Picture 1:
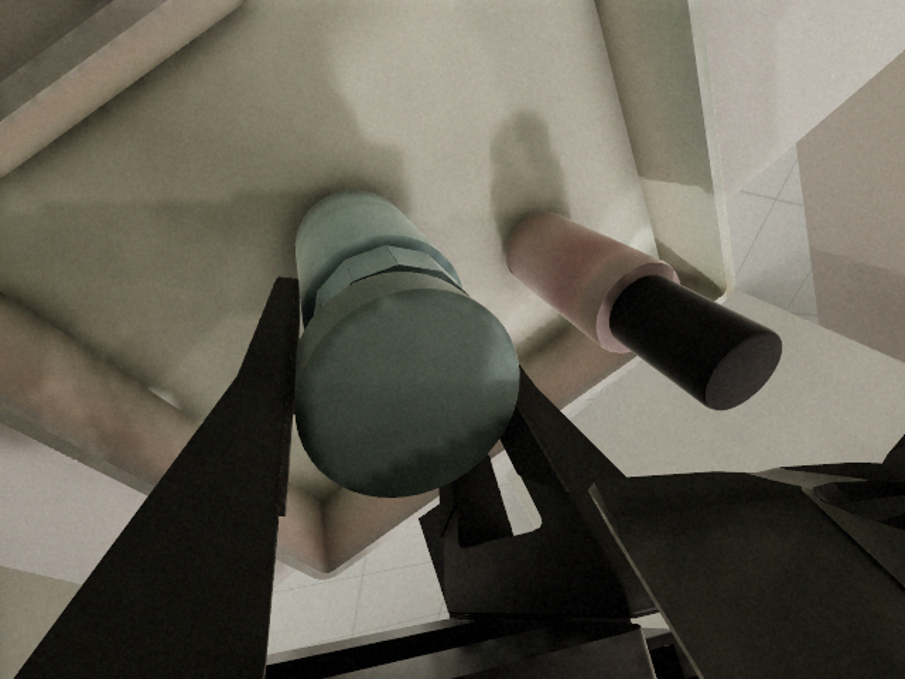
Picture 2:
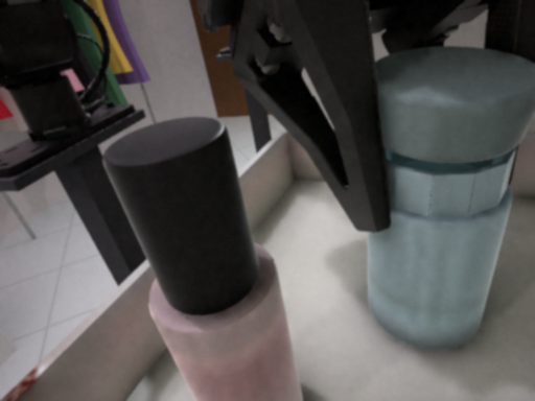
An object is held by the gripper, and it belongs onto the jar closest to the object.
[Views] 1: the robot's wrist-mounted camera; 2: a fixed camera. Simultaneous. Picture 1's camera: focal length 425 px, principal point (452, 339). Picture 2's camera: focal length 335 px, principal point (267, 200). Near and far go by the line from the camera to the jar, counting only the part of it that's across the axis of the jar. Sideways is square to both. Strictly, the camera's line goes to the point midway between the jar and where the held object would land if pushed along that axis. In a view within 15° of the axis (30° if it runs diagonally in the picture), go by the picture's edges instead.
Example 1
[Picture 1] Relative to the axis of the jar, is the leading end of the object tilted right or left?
Left

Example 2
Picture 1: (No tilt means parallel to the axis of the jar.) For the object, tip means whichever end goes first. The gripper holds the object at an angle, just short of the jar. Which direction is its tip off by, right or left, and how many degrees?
Left, 4 degrees

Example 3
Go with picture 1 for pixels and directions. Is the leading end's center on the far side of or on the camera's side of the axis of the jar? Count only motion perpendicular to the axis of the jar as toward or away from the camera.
Far side

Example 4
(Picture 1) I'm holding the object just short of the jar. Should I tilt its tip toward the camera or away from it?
Toward the camera.
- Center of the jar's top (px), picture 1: (401, 343)
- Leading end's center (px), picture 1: (397, 368)
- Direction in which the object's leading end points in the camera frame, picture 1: [-0.36, -0.35, 0.86]
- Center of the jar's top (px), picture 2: (439, 145)
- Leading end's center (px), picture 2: (436, 124)
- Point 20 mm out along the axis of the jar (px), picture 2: (447, 73)
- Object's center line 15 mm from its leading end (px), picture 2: (448, 72)
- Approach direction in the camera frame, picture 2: [0.16, 0.84, 0.52]
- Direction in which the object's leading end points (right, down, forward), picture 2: [0.11, 0.77, 0.63]
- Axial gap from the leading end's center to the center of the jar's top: 4.8 mm
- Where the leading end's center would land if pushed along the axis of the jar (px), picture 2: (434, 140)
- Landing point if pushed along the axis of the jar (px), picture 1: (392, 356)

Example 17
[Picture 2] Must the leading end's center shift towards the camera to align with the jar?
Yes
